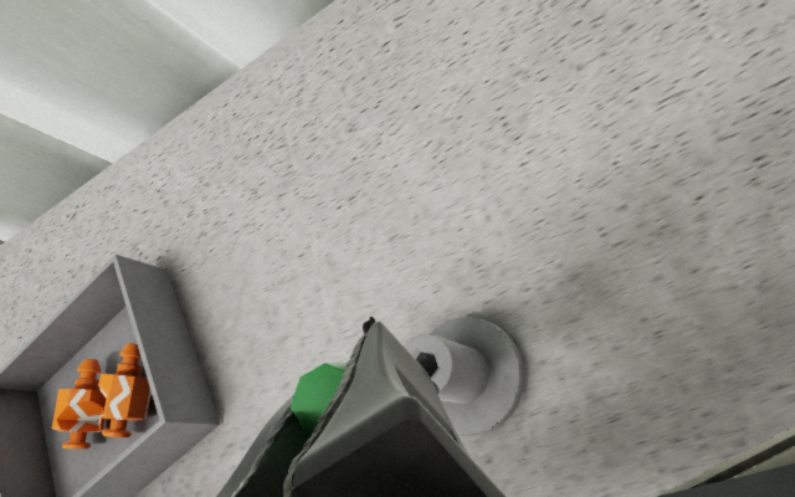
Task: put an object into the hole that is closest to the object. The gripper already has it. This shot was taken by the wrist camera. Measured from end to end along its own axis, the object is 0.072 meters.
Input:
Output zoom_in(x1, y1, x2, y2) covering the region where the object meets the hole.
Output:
zoom_in(380, 320, 550, 490)
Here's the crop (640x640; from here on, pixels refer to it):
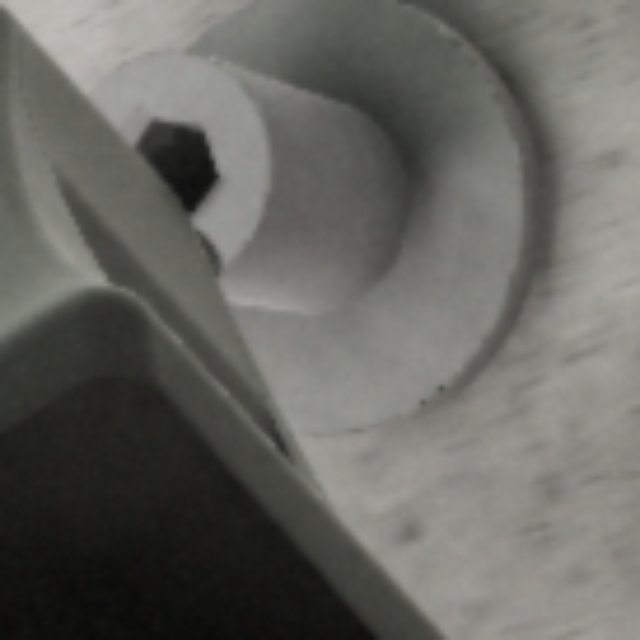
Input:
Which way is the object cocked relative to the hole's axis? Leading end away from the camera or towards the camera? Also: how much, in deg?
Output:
Hard to tell from this view: somewhere between 5.0 deg away and 36.0 deg away. A closer look or another angle would help.
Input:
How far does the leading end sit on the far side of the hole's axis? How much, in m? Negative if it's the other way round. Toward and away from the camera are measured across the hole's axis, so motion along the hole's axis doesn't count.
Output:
-0.014
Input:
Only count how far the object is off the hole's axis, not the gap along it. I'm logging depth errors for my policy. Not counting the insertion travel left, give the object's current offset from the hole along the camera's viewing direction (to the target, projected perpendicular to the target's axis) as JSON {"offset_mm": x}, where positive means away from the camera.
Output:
{"offset_mm": -14}
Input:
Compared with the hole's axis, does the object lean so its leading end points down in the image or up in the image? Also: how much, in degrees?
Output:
Unclear from this view: probably between 23.0 deg up and 8.0 deg down. I'd look again from closer, or from another side.
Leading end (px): (205, 264)
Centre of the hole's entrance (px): (163, 168)
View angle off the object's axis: 18.6 deg
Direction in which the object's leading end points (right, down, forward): [0.37, 0.17, 0.91]
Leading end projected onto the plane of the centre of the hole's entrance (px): (278, 277)
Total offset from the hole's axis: 0.015 m
